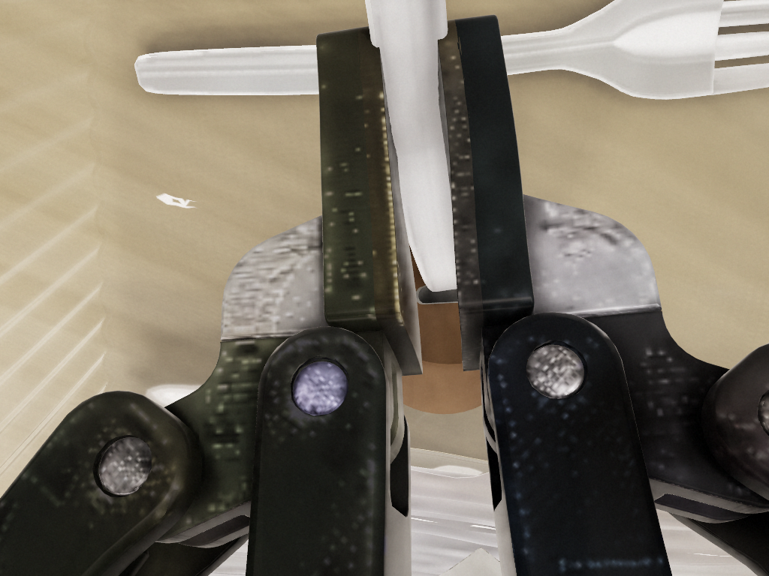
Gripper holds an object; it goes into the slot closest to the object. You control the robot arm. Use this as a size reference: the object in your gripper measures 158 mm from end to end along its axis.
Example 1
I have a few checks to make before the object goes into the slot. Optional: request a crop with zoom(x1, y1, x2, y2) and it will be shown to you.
zoom(340, 150, 520, 330)
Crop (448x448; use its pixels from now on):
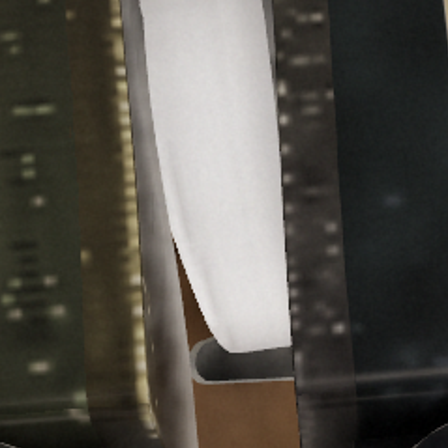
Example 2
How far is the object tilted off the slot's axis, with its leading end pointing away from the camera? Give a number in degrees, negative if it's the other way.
11.4
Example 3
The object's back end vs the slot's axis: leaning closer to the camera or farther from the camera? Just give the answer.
Closer
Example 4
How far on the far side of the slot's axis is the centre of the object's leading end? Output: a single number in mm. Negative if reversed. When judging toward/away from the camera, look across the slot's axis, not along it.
1
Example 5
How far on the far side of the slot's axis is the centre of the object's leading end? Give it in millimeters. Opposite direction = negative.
1
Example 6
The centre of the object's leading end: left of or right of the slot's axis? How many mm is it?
0 mm
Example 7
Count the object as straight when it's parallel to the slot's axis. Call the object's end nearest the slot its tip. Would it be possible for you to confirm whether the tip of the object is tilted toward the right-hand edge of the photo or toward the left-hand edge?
It is tilted toward the right-hand edge.
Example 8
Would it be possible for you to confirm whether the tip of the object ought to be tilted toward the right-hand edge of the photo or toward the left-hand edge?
It ought to be tilted toward the left-hand edge.
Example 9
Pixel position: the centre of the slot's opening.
(264, 356)
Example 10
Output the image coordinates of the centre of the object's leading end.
(270, 342)
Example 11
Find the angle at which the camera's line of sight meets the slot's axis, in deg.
35.3 degrees
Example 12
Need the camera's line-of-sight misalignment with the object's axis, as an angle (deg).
25.4 degrees
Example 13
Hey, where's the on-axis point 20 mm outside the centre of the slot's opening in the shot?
(278, 201)
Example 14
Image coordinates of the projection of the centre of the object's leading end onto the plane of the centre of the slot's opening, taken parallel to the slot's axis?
(269, 351)
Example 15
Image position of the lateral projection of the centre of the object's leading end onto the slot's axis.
(264, 347)
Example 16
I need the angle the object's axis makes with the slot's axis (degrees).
13.6 degrees
